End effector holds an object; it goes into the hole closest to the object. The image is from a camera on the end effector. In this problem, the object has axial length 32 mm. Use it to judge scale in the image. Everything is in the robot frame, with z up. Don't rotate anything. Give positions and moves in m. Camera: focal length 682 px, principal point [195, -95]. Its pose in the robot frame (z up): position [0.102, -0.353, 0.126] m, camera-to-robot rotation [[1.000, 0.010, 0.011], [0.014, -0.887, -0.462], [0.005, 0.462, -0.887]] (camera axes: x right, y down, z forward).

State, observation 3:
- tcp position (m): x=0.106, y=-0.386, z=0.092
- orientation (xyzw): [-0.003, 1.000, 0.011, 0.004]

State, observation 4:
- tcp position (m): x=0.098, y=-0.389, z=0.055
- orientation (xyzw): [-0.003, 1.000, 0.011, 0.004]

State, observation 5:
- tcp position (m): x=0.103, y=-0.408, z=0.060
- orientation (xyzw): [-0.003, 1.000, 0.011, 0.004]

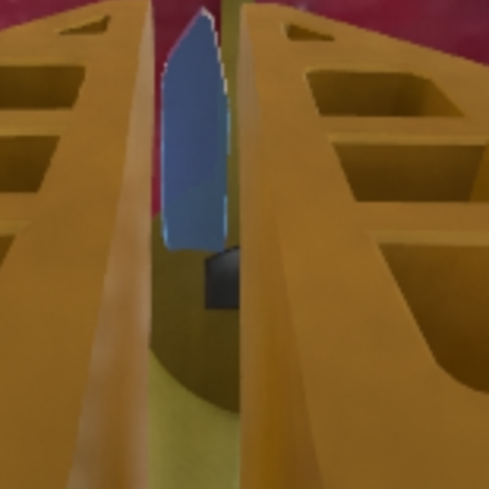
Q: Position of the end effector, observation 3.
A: x=0.106, y=-0.386, z=0.092
